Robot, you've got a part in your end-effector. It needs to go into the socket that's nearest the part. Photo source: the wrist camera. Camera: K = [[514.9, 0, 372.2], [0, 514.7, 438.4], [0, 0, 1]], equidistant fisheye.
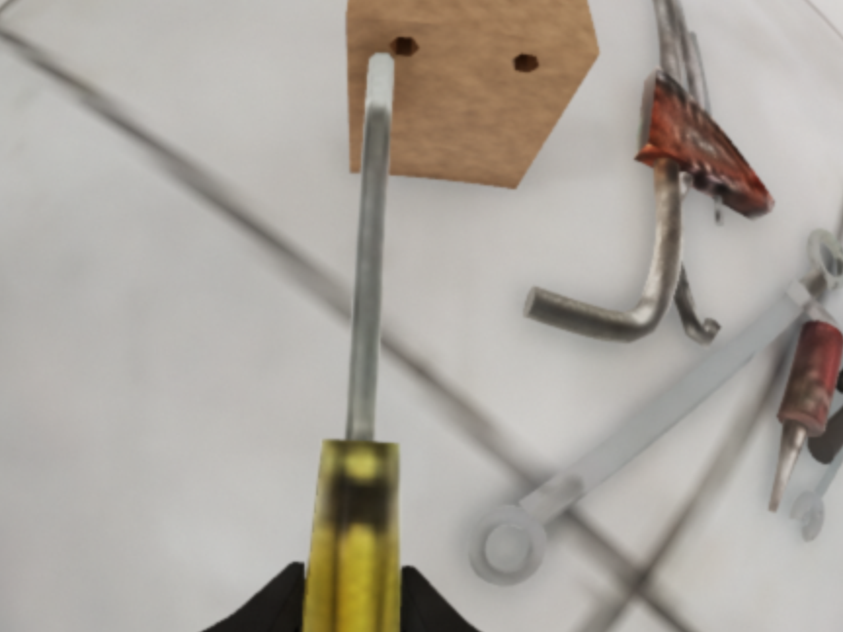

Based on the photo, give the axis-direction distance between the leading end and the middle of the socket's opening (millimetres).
2.0 mm

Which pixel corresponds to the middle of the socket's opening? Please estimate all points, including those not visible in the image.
(404, 46)

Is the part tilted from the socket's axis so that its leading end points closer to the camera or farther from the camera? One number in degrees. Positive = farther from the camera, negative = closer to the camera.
+1

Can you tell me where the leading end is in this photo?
(381, 59)

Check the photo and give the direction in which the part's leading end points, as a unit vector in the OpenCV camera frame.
[0.06, -1.00, 0.03]

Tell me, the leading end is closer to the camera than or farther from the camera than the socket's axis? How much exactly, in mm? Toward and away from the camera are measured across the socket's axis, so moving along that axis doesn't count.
Farther, 3.7 mm

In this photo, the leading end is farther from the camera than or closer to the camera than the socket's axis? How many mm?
Farther, 3.7 mm

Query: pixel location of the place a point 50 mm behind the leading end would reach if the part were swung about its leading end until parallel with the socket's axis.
(369, 224)

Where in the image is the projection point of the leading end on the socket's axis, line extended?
(404, 51)

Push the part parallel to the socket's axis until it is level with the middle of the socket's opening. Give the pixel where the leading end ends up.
(382, 54)

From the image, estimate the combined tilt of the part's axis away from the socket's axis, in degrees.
1 deg
